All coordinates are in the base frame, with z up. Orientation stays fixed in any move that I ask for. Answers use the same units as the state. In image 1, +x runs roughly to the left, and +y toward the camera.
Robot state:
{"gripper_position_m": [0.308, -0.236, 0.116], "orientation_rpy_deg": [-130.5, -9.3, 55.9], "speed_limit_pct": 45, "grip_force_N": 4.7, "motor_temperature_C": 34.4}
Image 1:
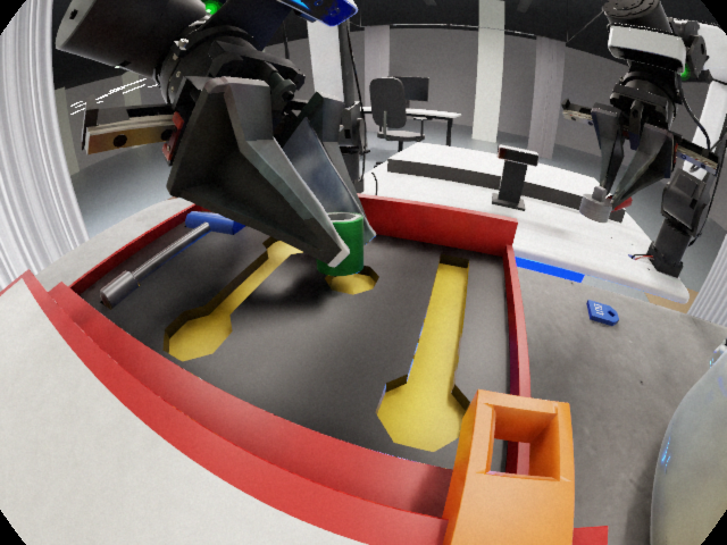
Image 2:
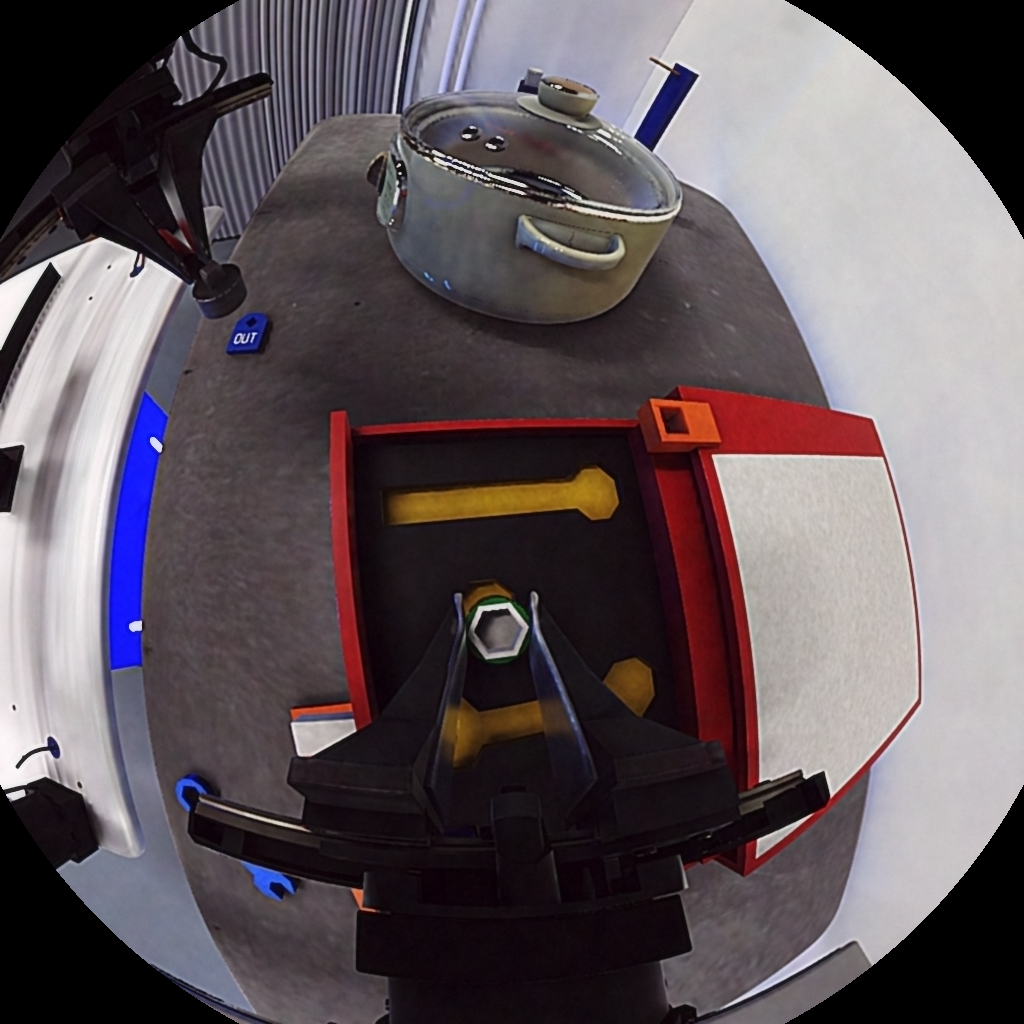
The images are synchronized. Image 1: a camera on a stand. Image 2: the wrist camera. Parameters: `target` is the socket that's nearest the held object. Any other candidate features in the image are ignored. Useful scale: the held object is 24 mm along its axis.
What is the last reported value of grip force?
4.7 N

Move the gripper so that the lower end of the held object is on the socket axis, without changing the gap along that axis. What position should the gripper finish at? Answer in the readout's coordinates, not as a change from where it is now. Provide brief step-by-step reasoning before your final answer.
Now at [0.308, -0.236, 0.116]
Move by [-0.005, 0.001, 0.000]
x: 0.308 - 0.005 = 0.303
y: -0.236 + 0.001 = -0.235
z: 0.116 + 0.000 = 0.116
Final answer: [0.303, -0.235, 0.116]

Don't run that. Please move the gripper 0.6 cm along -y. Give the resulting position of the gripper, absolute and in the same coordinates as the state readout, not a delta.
[0.308, -0.242, 0.116]
